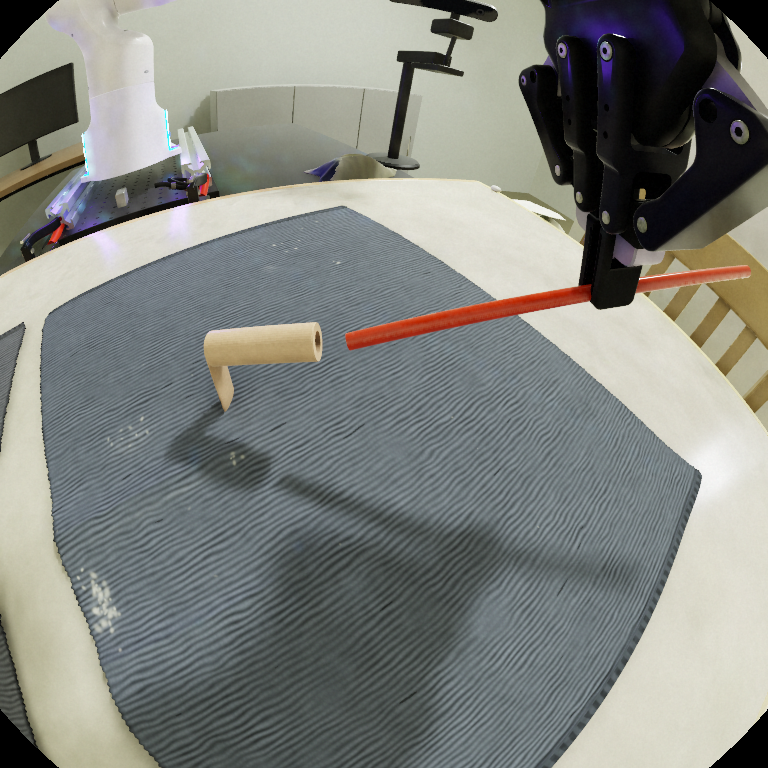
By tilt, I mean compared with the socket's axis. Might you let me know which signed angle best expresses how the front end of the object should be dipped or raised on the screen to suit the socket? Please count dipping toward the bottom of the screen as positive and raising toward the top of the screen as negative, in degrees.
-11°

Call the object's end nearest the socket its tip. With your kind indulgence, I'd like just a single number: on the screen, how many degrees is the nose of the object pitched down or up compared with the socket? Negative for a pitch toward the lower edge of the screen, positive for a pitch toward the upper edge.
-11°

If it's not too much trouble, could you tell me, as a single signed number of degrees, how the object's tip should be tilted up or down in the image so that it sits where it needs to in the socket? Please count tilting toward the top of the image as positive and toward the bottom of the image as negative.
+11°

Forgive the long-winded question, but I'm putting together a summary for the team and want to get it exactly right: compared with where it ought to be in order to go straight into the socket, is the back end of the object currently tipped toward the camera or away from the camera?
Toward
